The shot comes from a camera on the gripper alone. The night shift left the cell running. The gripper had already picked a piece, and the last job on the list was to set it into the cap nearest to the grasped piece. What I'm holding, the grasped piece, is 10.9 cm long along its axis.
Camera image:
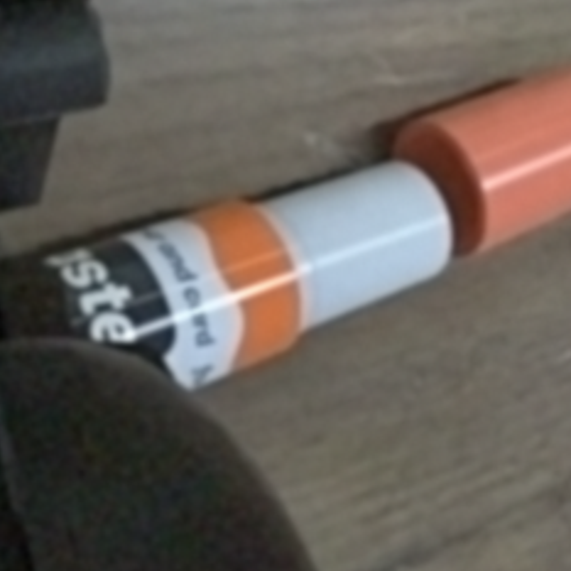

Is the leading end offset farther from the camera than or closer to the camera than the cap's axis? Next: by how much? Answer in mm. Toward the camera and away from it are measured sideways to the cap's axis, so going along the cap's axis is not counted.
Farther, 2 mm
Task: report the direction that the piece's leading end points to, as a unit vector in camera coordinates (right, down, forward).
[0.83, -0.23, 0.51]
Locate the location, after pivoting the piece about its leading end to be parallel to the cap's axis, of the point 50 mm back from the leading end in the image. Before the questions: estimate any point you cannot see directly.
(143, 329)
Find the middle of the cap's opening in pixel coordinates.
(436, 190)
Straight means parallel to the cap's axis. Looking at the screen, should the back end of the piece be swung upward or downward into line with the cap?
downward
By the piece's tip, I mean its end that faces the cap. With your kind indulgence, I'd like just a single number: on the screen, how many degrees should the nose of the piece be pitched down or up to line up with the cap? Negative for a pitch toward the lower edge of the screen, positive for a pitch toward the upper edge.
+2°
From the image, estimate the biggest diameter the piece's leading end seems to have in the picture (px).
121 px
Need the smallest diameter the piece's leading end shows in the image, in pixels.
75 px
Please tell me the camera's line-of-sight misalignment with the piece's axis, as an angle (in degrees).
51 deg
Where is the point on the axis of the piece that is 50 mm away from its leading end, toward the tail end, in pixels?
(152, 313)
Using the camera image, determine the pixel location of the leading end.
(408, 219)
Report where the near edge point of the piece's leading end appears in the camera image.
(445, 205)
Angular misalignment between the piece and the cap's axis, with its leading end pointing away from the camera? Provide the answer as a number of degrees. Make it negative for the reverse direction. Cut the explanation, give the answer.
+7
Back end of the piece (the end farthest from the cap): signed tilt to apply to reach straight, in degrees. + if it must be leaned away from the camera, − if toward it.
7°
